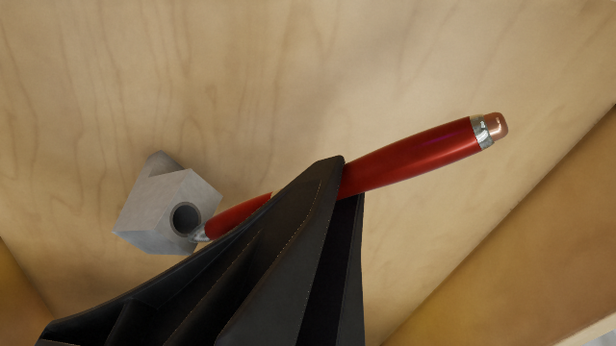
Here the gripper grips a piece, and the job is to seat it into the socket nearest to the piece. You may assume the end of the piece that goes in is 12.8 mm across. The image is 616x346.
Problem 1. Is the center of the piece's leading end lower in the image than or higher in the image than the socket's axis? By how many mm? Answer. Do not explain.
lower, 8.6 mm
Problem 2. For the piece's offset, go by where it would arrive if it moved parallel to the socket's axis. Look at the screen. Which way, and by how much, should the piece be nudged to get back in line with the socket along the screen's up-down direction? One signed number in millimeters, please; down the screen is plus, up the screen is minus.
-8.6 mm
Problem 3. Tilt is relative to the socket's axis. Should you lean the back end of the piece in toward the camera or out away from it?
toward
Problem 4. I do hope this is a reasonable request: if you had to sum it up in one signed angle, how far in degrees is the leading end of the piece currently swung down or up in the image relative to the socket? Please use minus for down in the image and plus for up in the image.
-13°
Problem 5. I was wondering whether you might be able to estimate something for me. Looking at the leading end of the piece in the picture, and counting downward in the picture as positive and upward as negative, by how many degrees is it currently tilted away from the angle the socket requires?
+13°
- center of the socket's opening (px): (186, 219)
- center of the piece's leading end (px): (190, 238)
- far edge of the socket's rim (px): (198, 219)
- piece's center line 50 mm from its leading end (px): (274, 207)
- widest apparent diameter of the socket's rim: 29 px
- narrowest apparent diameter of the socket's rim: 26 px
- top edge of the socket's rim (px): (186, 204)
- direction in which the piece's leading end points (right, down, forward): [-0.81, 0.32, 0.49]
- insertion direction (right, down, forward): [-0.77, 0.12, 0.63]
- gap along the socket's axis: 2.4 mm
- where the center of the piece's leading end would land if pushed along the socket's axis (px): (187, 238)
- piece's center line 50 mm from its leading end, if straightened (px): (267, 236)
